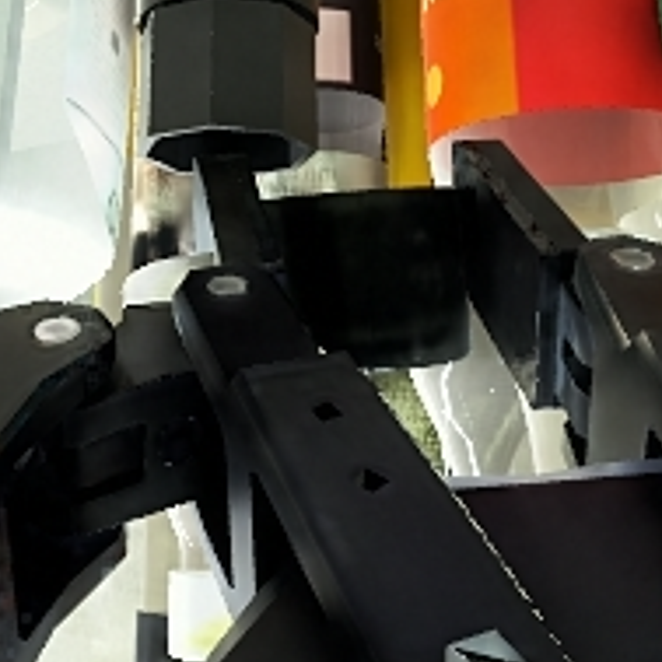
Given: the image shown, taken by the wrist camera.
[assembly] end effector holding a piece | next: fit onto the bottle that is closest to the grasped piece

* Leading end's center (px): [343, 195]
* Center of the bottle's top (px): [225, 153]
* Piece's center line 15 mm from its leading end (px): [353, 298]
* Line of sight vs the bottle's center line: 73°
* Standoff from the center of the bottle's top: 7.6 mm
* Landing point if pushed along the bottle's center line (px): [341, 147]
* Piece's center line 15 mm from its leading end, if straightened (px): [346, 296]
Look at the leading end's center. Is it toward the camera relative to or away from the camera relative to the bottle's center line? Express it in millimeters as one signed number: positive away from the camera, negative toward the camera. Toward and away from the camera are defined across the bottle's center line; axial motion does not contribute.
-3.3
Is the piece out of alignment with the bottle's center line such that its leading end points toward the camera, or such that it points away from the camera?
Toward
